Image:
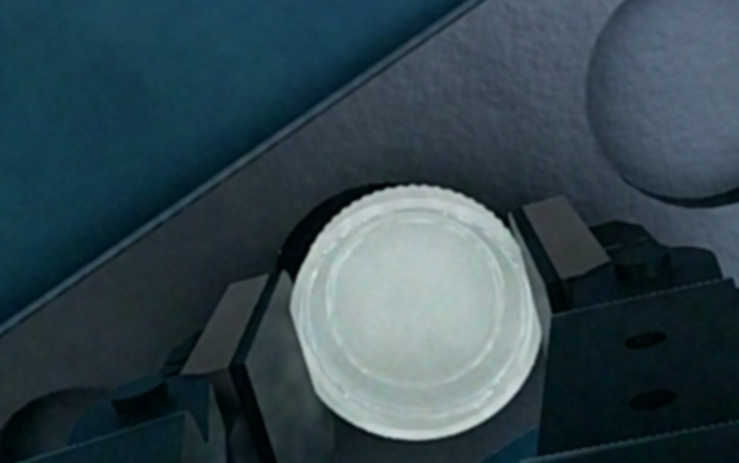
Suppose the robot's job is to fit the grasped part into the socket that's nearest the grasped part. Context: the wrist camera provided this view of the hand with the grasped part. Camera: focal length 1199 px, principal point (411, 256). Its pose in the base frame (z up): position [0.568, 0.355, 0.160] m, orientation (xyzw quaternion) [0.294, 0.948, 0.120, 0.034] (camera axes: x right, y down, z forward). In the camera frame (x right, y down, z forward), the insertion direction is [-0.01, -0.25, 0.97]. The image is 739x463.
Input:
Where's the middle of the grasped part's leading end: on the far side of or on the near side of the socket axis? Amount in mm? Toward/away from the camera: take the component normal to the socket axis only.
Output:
Near side, 0.6 mm
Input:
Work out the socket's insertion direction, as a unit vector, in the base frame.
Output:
[0.00, 0.00, -1.00]
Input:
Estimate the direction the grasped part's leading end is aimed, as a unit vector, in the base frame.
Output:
[0.00, 0.00, -1.00]
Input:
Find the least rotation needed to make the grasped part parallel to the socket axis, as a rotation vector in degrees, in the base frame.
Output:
[0, 0, 0]
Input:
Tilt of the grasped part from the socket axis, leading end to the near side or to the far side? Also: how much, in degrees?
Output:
0 degrees
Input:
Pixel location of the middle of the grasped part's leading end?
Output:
(415, 296)
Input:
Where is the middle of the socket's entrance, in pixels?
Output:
(389, 299)
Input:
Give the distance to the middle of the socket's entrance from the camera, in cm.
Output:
15.2 cm
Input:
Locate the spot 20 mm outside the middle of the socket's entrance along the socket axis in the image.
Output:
(386, 350)
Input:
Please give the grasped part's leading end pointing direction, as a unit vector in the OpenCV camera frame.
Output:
[-0.01, -0.24, 0.97]
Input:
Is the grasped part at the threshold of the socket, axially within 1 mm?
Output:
Yes
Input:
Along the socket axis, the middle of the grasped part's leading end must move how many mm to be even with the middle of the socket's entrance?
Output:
0.7 mm
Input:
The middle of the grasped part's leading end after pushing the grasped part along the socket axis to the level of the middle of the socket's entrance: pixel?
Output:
(415, 295)
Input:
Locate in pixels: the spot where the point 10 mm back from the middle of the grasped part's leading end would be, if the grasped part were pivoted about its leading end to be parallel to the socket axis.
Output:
(416, 320)
